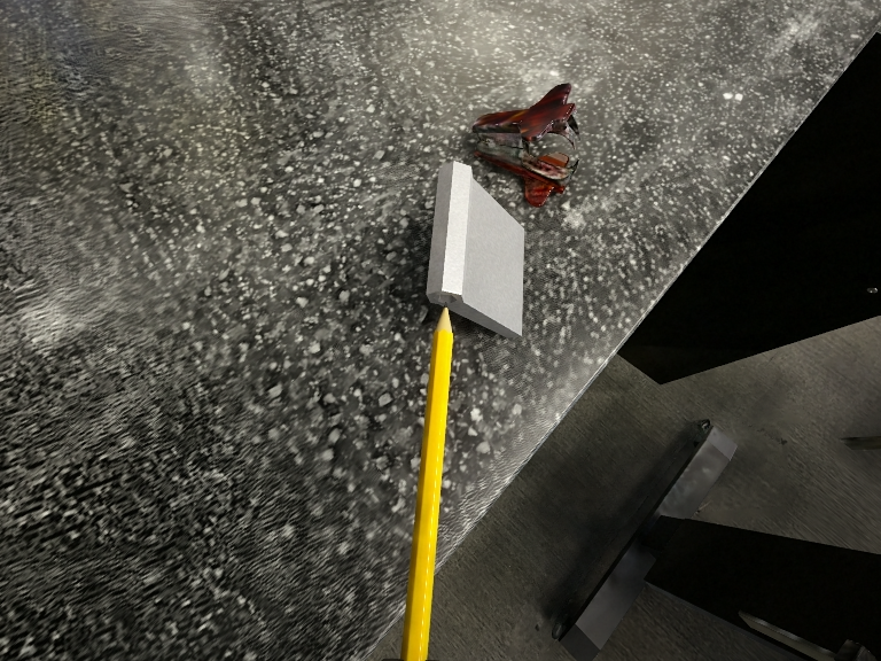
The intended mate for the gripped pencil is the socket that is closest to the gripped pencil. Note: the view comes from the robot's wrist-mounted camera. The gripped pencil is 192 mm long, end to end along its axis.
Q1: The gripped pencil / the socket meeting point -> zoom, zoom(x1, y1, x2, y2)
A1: zoom(360, 270, 480, 390)
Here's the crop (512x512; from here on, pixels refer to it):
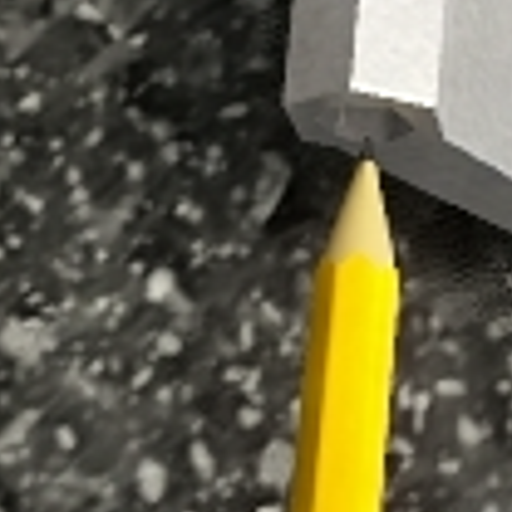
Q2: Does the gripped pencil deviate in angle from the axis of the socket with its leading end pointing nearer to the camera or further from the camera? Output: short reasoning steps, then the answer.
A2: If it were straight, the gripped pencil would be seen about 68° from end-on
It's seen about 63° from end-on
Its tail end leans 68 - 63 = 5° nearer to the camera, so its leading end points further from the camera
Answer: Further
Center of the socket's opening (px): (365, 123)
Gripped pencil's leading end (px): (369, 136)
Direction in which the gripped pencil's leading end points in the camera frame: [0.09, -0.92, 0.39]
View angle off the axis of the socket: 67 degrees
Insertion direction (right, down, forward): [0.08, -0.95, 0.31]
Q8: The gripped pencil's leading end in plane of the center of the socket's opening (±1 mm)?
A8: Yes
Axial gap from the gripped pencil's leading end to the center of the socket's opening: 0.5 mm
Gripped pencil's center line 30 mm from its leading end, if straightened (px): (341, 456)
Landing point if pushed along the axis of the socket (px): (369, 131)
